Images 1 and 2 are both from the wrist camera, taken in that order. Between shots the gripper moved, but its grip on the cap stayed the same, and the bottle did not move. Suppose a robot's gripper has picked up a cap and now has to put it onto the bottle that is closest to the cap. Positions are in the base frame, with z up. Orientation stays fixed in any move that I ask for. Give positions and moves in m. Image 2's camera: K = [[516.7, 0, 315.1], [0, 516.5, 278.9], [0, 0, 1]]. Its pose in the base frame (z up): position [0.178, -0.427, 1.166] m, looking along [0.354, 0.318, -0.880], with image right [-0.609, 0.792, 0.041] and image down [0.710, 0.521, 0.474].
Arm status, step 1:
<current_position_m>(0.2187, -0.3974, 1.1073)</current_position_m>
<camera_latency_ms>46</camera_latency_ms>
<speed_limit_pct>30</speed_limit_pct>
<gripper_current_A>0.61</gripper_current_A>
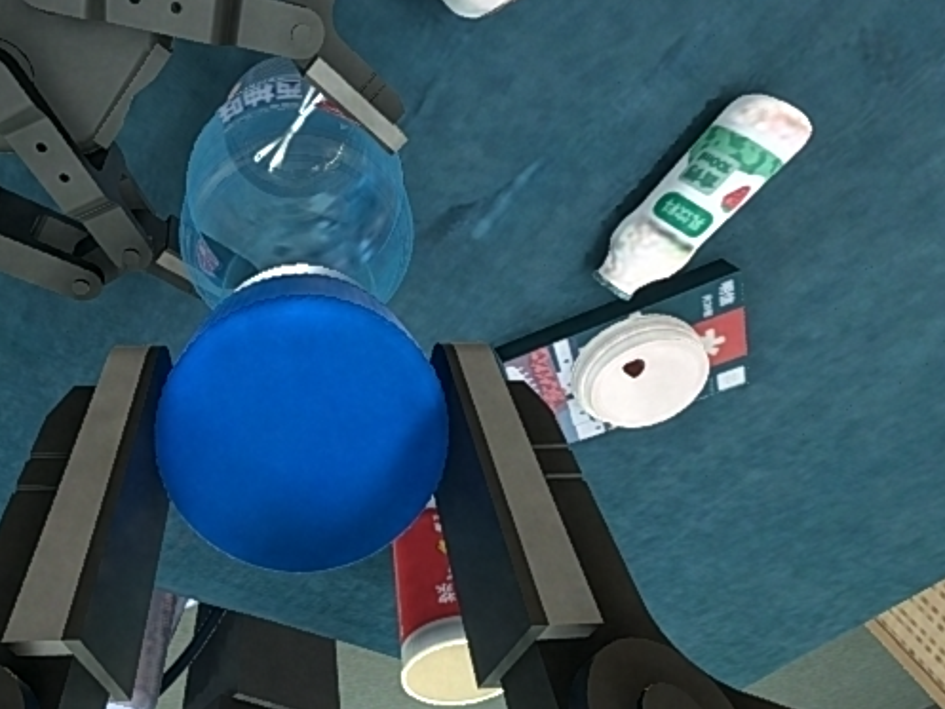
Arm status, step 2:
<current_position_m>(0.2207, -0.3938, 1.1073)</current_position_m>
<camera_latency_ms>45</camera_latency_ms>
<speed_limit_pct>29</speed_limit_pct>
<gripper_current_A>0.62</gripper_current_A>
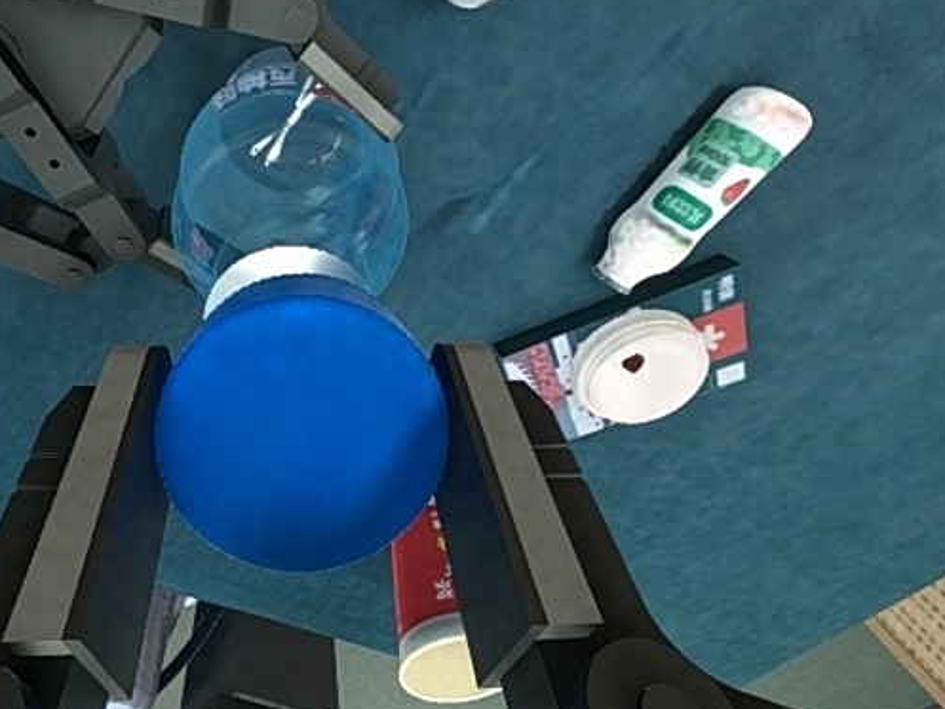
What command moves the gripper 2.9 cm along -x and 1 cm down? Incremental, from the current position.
(-0.0290, 0.0000, -0.0100)
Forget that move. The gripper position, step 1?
(0.2187, -0.3974, 1.1073)
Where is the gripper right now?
(0.2207, -0.3938, 1.1073)
